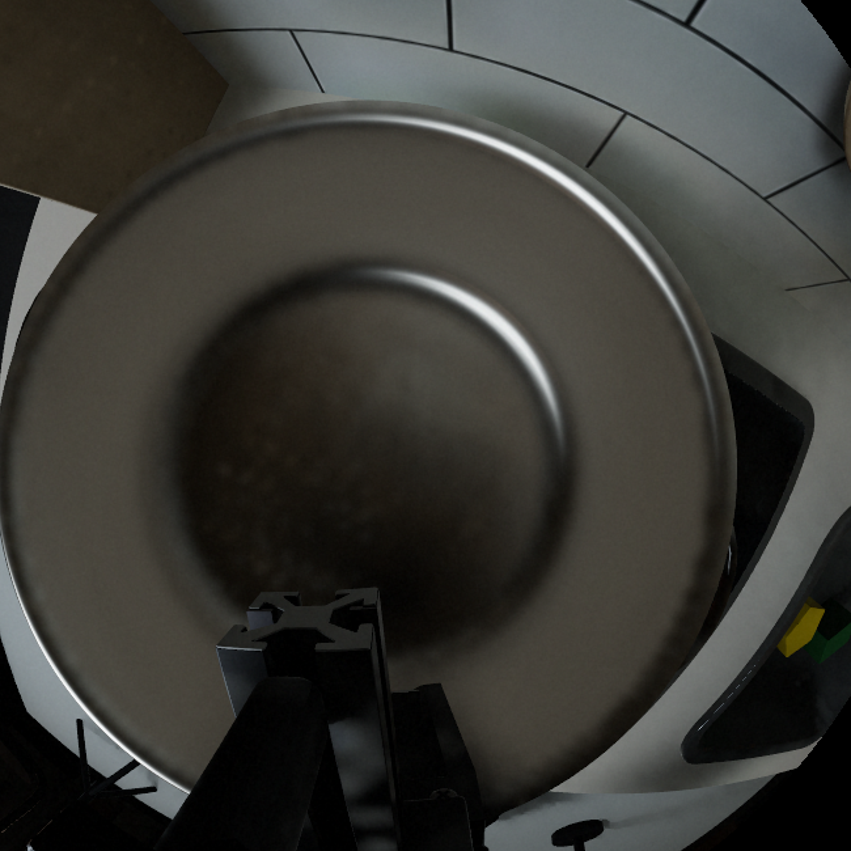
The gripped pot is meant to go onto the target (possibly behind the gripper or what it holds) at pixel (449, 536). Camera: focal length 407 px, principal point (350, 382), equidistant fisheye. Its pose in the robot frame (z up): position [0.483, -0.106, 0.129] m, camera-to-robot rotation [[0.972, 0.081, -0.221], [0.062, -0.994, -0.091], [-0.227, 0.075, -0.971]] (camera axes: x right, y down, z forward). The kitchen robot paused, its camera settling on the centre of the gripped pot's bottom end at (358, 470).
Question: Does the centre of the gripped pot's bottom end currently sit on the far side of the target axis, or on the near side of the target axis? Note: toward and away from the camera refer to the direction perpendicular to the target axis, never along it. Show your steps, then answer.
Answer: Leading end at (358, 470), target at (449, 536)
Gap along the axis ≈ 31.5 mm
Pushed straight on, it lands at (379, 442)
Its miss has a component of 77.3 px to the near side
Scale that way ≈ 2.9 px/mm
Offset = 77.3 / 2.9 = 26.7 mm
Answer: near side
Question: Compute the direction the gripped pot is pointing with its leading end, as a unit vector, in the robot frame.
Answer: [-0.10, -0.28, -0.95]
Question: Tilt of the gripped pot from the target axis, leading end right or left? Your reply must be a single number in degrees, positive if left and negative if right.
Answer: +4
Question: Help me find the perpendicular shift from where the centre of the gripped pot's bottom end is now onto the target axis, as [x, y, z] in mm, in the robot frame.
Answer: [26.2, -29.7, 0.0]
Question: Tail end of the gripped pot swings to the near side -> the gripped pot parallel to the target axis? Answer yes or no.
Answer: no
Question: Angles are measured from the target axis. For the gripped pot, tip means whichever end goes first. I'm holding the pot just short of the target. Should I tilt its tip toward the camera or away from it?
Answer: Toward the camera.
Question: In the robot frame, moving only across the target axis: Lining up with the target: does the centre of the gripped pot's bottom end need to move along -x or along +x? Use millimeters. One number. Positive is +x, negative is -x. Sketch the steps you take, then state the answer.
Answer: Move right ≈ 29.3 mm, along [0.99, -0.11, 0.00]
Move to the far side ≈ 26.7 mm, along [-0.11, -0.99, 0.00]
x: 29.3 × 0.99 + 26.7 × -0.11 = 26.1 mm
Answer: +26.1
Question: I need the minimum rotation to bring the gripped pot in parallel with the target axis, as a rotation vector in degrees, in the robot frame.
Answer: [16, -6, 0]
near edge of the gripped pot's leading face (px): (396, 281)
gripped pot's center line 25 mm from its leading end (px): (346, 473)
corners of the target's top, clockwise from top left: (203, 173), (808, 426), (598, 750), (109, 553)
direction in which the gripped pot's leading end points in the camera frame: [0.11, 0.20, 0.97]
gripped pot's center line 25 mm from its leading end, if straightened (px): (330, 508)
